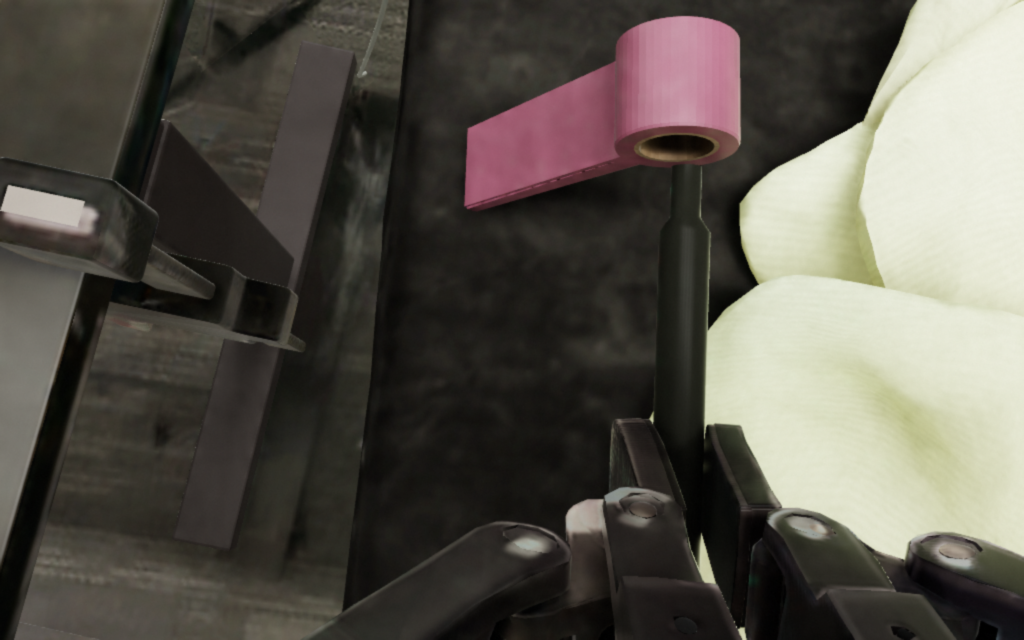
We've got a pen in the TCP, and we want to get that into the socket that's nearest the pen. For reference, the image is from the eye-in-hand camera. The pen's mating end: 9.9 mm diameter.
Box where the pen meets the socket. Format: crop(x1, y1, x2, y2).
crop(590, 80, 840, 330)
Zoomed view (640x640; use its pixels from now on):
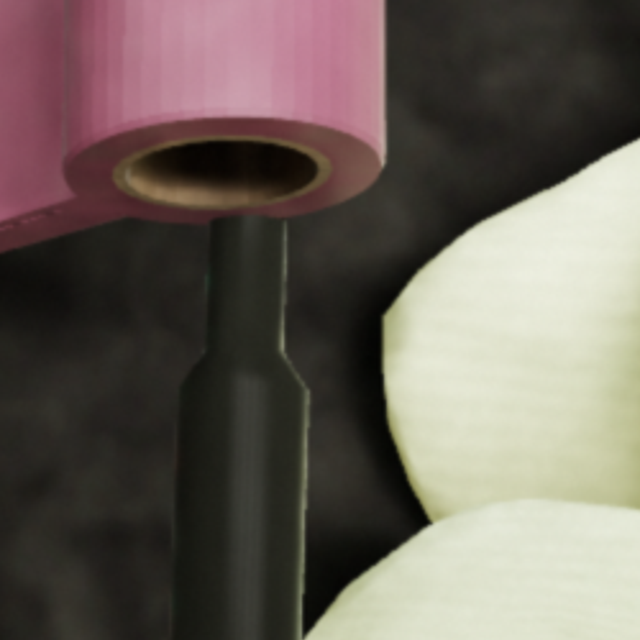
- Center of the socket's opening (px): (221, 174)
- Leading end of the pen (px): (247, 222)
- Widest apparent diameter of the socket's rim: 194 px
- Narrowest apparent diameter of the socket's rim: 65 px
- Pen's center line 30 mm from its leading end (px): (234, 610)
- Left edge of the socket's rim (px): (124, 177)
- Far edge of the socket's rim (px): (221, 205)
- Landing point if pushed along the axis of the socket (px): (247, 165)
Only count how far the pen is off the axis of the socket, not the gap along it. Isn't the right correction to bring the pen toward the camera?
No
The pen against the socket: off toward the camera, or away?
toward the camera
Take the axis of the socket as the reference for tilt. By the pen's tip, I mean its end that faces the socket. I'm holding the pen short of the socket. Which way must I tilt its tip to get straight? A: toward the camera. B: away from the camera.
B
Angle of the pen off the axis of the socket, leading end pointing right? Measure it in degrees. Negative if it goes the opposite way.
1
